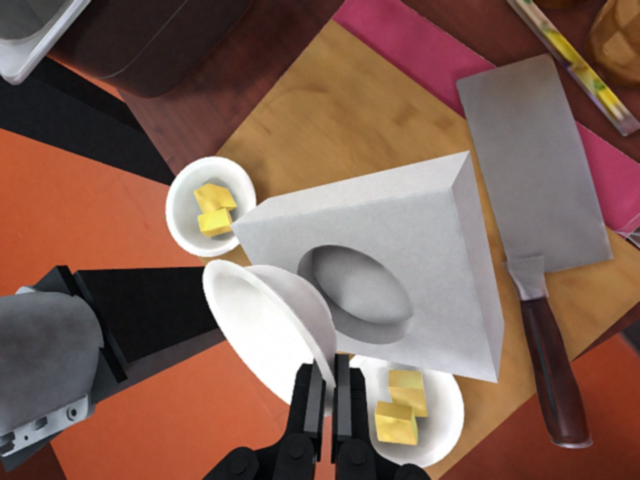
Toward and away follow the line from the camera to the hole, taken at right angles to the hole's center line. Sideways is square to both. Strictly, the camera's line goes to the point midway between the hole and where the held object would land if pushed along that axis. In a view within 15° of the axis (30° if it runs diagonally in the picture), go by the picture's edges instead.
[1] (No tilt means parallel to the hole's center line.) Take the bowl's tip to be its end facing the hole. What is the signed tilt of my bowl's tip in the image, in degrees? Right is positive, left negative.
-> 8°
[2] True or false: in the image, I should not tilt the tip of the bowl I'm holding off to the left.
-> False
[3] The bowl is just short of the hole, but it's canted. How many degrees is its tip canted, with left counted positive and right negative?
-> -8°
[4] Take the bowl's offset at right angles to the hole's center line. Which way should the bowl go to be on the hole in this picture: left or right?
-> right
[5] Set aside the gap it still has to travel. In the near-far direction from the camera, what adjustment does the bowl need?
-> Move it nearer the camera.
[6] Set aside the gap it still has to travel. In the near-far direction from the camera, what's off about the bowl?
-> It's too far from the camera.
